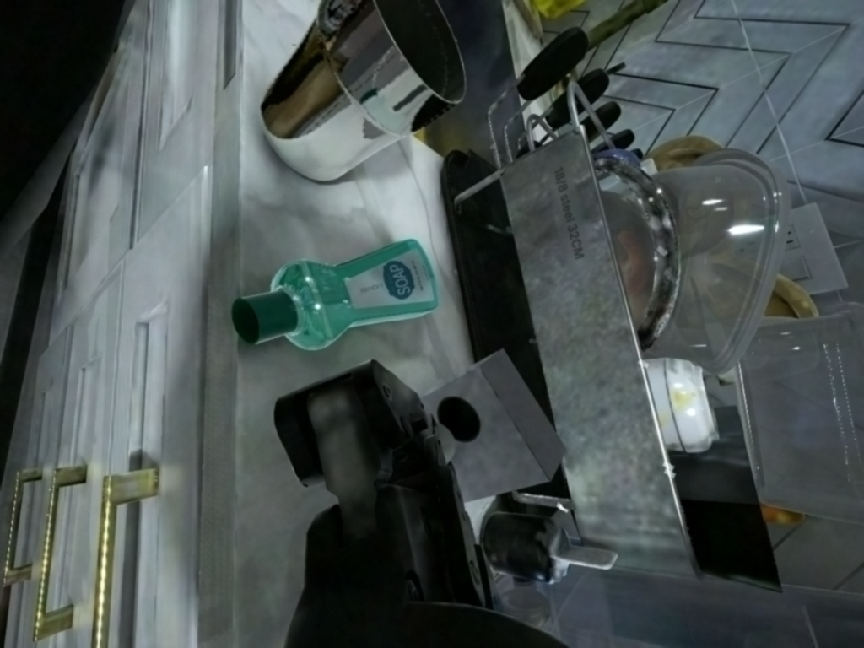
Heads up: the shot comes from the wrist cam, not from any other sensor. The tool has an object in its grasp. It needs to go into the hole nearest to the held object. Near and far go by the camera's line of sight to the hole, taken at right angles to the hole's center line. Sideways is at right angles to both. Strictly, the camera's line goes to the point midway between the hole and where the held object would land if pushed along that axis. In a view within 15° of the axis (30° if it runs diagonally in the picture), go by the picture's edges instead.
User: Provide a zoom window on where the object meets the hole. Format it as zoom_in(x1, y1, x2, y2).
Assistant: zoom_in(380, 360, 500, 480)
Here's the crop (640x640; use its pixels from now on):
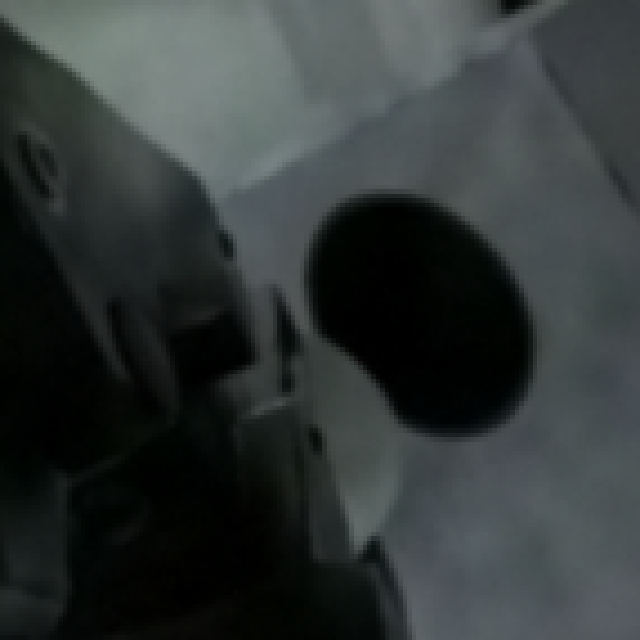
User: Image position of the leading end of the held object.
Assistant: (301, 428)
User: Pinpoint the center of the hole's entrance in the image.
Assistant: (415, 316)
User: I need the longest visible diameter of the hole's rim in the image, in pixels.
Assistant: 250 px
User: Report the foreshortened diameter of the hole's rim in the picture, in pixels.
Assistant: 181 px
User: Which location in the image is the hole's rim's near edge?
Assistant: (484, 252)
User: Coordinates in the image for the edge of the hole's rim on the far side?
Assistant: (351, 376)
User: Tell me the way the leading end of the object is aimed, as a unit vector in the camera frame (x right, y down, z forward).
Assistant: [0.46, -0.29, 0.84]
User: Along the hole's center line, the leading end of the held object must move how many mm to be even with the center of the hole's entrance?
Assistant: 11.6 mm
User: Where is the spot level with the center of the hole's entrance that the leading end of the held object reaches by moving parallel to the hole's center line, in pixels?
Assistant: (362, 371)
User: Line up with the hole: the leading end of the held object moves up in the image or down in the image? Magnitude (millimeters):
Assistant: up, 0.4 mm
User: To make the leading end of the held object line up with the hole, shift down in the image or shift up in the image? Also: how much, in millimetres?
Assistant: up, 0.4 mm
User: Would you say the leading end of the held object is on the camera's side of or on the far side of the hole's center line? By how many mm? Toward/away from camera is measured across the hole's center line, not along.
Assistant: far side, 10.5 mm
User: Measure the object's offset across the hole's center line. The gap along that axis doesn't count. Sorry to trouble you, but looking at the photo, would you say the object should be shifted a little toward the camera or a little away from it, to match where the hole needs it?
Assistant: toward
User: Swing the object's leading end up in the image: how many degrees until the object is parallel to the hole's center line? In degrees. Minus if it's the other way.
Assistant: -6
